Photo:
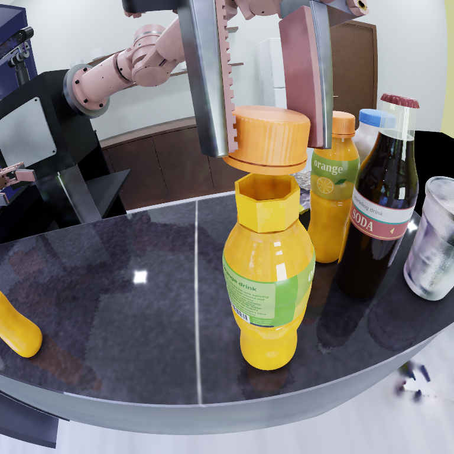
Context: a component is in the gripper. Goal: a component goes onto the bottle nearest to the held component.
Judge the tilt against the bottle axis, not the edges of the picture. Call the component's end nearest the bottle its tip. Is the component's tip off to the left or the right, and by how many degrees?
The left, 9°
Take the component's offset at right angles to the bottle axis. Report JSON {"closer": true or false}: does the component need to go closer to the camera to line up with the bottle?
{"closer": true}
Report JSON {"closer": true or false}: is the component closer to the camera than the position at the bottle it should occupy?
{"closer": false}
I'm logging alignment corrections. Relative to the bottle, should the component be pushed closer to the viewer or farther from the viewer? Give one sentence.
It should be pushed closer to the viewer.
